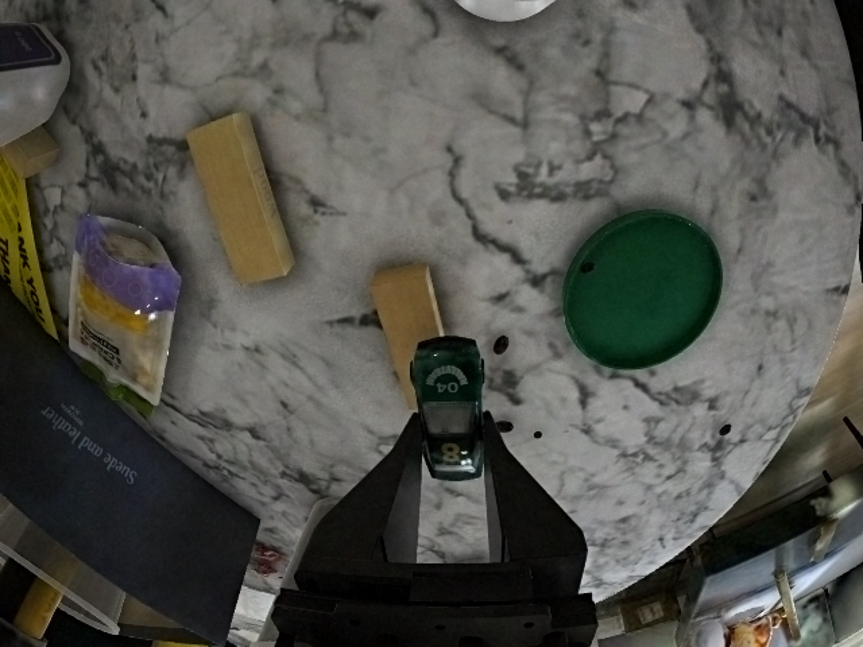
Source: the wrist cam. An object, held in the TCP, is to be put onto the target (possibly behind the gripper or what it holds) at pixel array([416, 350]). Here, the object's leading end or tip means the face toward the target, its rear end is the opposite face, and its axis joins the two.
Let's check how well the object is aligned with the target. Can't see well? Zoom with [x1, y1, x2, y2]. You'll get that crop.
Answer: [340, 190, 600, 450]
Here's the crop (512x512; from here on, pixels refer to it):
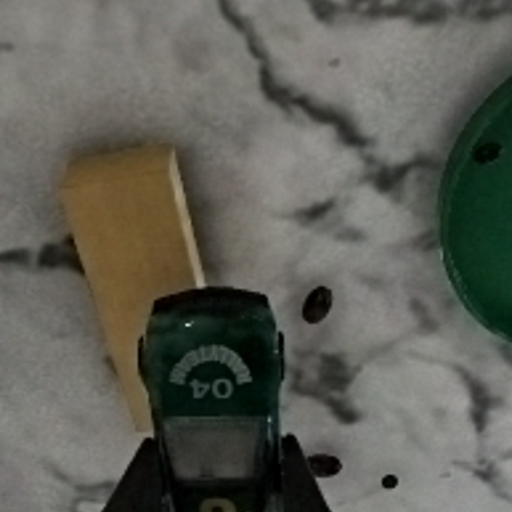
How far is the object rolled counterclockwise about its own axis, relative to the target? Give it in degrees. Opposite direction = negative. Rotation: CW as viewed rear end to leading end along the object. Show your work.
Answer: Across its leading end, its midline runs from [152, 413] to [285, 407]
Matched to the target, that would run from [153, 418] to [284, 402]
So it's rolled about 6° clockwise
So: -6
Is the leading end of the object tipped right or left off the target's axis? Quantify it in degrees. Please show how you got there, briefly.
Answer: Leading end at [218, 410]
10 mm back along its center line: [217, 443]
If it were straight, that would be at [218, 444]
The difference has a component of 0.8 px left
At about 4.98 px/mm, that's 0.8 / 4.98 = 0.2 mm
Its rear end leans asin(0.2 / 10) = 1° that way, so its leading end points right
So: Right, 1°
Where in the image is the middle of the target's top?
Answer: [150, 316]
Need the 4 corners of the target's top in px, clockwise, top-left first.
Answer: [55, 187], [169, 166], [231, 422], [135, 435]
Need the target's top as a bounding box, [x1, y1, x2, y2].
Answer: [55, 166, 231, 435]
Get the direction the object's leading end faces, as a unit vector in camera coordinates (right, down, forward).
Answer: [0.05, -0.53, 0.85]
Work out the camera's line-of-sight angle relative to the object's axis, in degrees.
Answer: 42°
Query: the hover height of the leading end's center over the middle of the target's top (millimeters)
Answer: 30.9 mm
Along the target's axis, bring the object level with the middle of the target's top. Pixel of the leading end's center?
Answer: [218, 323]
